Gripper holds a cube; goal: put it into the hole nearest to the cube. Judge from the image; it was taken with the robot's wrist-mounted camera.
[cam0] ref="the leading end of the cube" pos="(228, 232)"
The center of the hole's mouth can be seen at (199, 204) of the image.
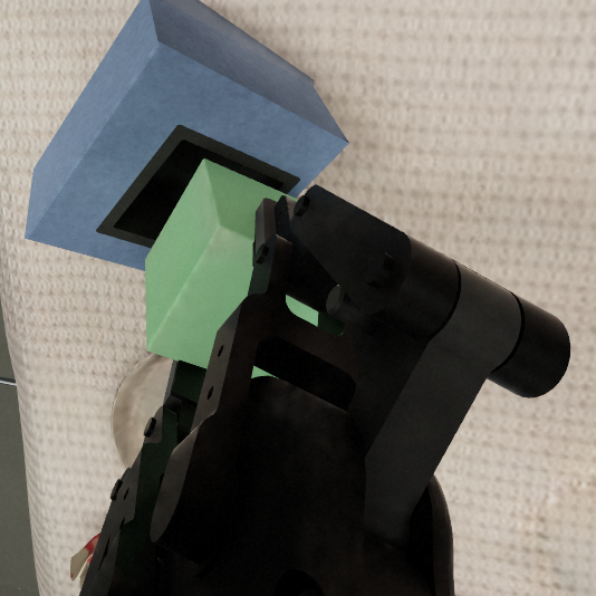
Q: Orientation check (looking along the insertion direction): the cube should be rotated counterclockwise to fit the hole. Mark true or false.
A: False
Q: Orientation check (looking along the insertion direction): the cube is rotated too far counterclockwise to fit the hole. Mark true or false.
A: True
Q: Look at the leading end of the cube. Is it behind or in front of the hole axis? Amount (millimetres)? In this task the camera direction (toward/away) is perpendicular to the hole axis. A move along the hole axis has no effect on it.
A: 7 mm behind
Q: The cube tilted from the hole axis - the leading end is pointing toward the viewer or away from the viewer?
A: Away
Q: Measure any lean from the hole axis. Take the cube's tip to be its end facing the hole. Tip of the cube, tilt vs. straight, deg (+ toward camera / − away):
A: -17°
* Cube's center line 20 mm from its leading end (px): (236, 262)
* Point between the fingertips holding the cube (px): (247, 285)
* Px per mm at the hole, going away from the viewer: 1.7
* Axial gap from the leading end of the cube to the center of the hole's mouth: 12 mm
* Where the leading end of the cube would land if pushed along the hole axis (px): (222, 210)
